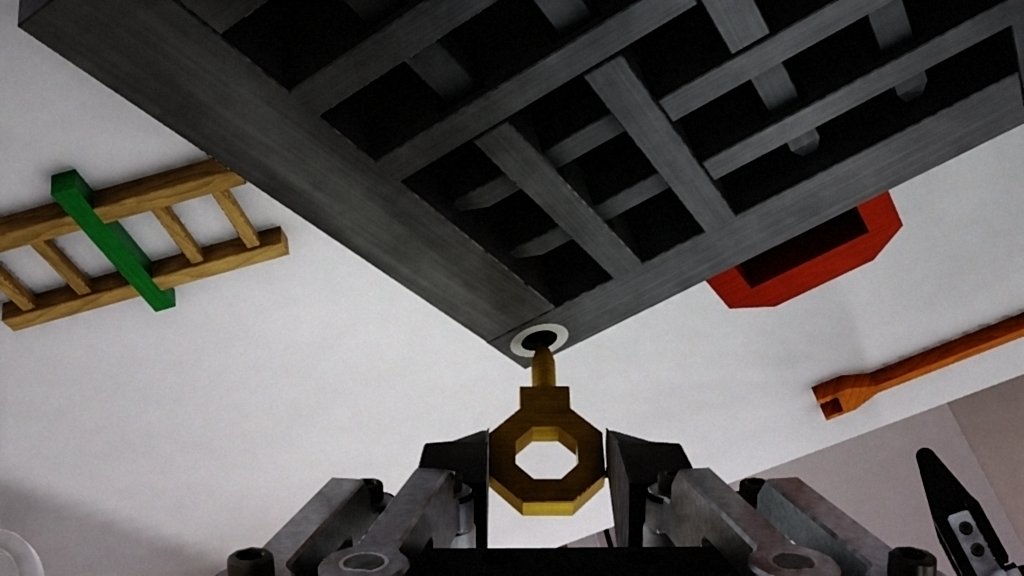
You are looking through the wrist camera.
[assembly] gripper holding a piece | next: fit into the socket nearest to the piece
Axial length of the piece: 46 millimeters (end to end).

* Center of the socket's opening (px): (539, 340)
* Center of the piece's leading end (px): (542, 350)
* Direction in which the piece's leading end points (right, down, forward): [0.00, -0.72, 0.69]
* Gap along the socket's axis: 3.0 mm
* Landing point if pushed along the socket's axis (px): (540, 340)
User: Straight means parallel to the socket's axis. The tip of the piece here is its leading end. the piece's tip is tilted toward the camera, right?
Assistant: no
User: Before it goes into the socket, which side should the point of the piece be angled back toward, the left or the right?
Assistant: It should be angled back toward the left.
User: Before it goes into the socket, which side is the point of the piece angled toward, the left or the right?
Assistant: It's angled toward the right.
